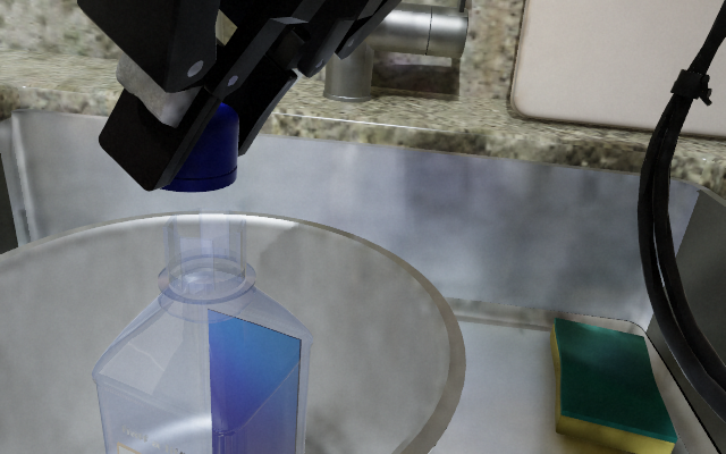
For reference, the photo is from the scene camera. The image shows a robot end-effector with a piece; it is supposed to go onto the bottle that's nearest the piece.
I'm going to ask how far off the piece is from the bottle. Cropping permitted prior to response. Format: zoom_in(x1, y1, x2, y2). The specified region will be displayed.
zoom_in(90, 120, 300, 330)
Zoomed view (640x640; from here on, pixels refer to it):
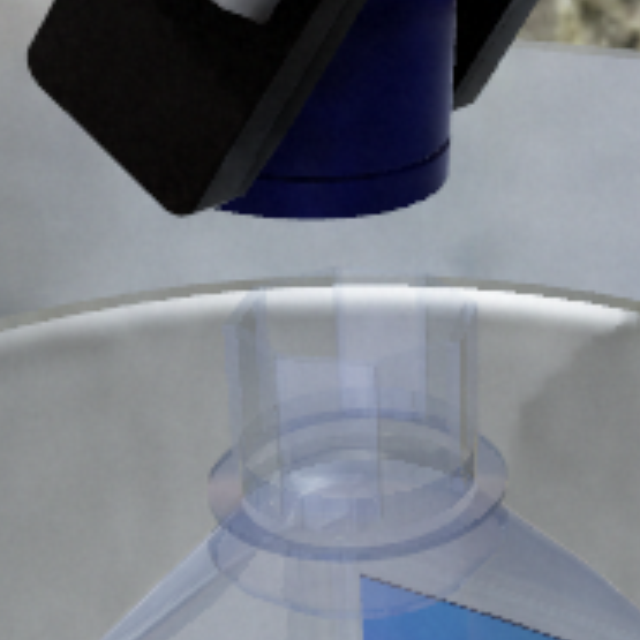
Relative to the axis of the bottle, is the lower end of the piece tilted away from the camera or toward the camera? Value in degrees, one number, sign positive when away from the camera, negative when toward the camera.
+1
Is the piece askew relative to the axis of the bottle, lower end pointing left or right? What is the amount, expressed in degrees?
left, 3 deg
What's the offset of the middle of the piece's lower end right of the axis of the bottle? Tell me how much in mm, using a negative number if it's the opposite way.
-5.3
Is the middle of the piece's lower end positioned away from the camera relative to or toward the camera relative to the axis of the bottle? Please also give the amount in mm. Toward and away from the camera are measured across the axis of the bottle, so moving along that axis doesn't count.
away, 7.5 mm
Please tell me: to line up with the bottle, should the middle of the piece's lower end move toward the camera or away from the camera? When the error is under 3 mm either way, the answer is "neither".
toward
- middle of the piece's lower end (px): [295, 160]
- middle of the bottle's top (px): [353, 312]
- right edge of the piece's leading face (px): [448, 167]
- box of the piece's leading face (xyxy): [134, 109, 449, 219]
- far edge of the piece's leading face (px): [295, 110]
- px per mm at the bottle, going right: 9.8
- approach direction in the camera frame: [-0.09, 0.91, 0.42]
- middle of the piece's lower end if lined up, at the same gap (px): [349, 185]
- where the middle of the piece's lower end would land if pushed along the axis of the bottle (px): [301, 285]
